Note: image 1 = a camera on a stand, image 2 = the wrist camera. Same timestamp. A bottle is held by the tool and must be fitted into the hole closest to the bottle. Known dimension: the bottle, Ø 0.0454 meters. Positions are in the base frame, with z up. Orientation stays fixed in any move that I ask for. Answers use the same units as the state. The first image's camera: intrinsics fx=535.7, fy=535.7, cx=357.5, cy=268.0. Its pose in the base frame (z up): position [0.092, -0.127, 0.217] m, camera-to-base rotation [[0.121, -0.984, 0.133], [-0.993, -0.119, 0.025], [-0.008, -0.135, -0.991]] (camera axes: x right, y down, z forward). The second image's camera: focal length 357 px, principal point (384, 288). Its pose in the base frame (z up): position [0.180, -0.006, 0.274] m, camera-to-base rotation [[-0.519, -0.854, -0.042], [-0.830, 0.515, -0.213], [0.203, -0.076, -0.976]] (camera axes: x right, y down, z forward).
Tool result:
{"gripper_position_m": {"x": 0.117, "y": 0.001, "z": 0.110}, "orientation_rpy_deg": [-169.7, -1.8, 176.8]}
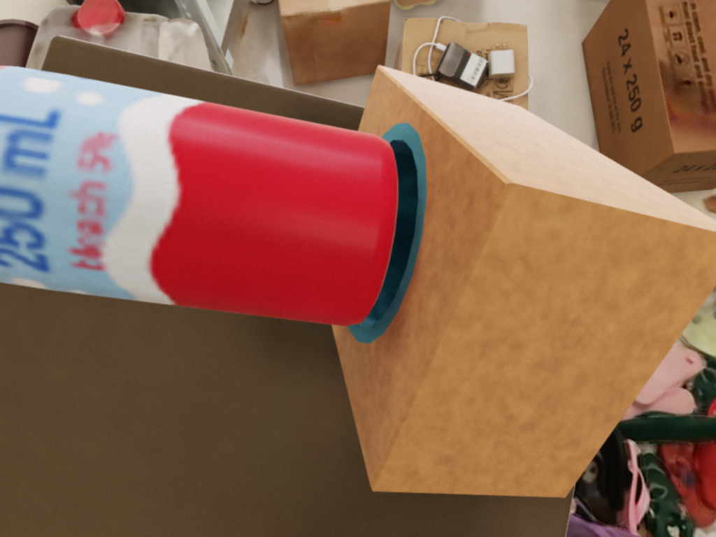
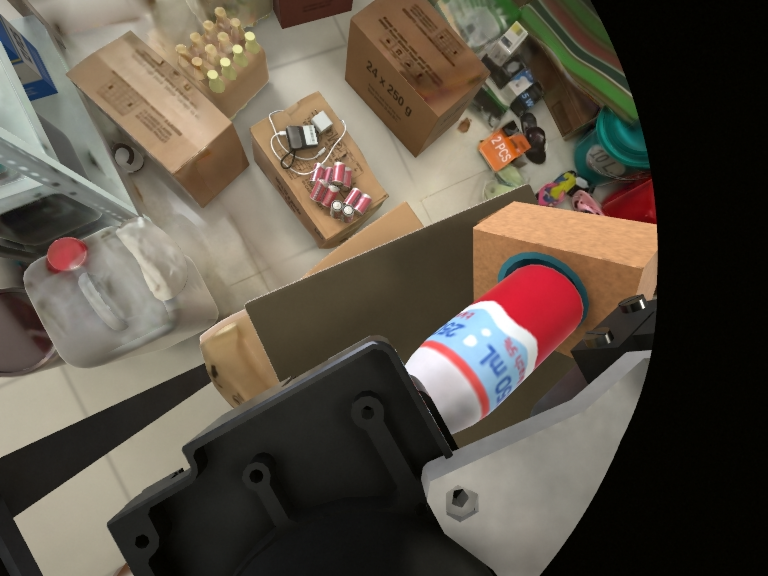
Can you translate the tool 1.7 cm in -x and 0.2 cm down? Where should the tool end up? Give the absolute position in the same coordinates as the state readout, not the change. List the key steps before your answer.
Now at {"x": 0.117, "y": 0.001, "z": 0.110}
Move by {"x": -0.017, "y": 0.000, "z": -0.002}
x: 0.117 - 0.017 = 0.100
y: 0.001 + 0.000 = 0.001
z: 0.110 - 0.002 = 0.108
Answer: {"x": 0.100, "y": 0.001, "z": 0.108}

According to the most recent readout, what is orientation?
[-169.7, -1.8, 176.8]

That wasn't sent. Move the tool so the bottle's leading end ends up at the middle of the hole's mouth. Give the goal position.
{"x": 0.119, "y": 0.001, "z": 0.104}
